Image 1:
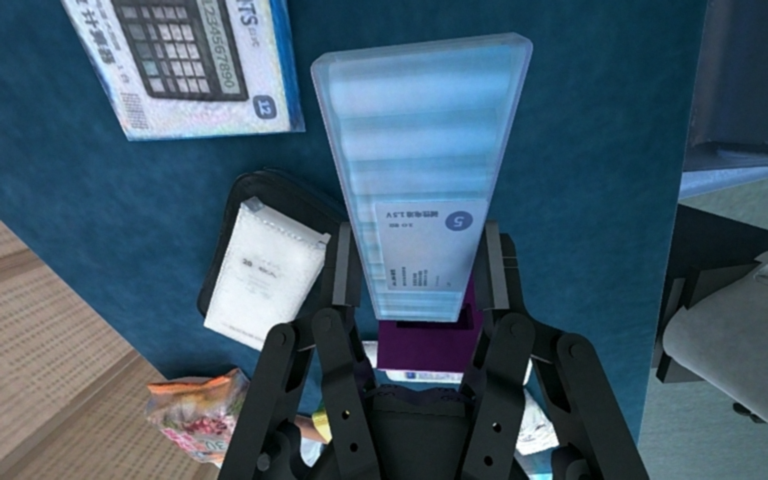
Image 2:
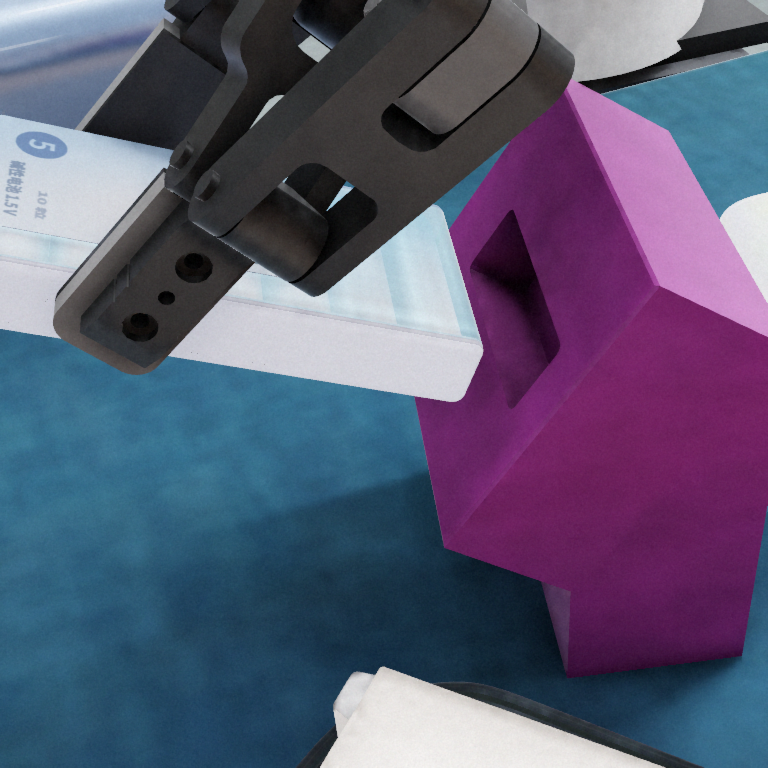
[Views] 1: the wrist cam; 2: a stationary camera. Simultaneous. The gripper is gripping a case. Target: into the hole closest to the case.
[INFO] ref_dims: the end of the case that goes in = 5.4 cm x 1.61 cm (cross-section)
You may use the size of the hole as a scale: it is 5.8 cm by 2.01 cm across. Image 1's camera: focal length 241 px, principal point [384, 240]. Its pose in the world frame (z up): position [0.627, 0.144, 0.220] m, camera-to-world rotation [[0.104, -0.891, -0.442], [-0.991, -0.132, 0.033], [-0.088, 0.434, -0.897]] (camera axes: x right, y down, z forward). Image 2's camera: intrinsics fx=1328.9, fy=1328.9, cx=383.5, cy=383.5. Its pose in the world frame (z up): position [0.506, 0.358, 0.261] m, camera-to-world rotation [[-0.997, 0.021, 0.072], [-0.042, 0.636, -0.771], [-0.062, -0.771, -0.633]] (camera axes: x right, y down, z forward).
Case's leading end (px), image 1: [415, 311]
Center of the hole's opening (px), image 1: [433, 315]
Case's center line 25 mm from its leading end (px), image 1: [415, 292]
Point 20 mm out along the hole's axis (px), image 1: [436, 308]
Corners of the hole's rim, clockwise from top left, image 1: [395, 301], [470, 302], [474, 330], [395, 327]
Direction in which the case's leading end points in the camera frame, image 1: [0.10, 0.68, 0.73]
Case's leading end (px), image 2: [453, 300]
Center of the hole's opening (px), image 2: [511, 303]
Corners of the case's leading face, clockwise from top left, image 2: [445, 205], [488, 349], [462, 406], [423, 258]
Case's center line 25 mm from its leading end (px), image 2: [345, 279]
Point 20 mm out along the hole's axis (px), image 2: [439, 272]
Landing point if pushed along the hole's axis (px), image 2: [527, 332]
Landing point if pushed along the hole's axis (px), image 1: [415, 317]
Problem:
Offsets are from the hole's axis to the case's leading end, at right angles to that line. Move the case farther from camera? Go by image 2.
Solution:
Yes
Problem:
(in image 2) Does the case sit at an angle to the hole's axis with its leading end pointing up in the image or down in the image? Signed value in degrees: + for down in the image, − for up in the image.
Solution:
-12
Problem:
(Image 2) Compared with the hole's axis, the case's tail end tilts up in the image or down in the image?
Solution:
Down
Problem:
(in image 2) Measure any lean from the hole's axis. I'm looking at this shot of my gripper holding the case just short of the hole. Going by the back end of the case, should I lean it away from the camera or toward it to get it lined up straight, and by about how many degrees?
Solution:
Toward the camera, 5°
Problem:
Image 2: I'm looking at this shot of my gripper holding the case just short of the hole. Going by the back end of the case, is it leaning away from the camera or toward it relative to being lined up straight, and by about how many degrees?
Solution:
Away from the camera, 5°
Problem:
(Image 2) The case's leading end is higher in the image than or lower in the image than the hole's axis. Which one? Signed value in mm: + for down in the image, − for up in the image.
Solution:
+4.5
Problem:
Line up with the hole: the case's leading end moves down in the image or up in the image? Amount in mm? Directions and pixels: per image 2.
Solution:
4.5 mm up
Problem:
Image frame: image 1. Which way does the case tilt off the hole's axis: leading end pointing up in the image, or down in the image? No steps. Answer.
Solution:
Down
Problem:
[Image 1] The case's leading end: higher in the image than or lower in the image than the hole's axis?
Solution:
Lower
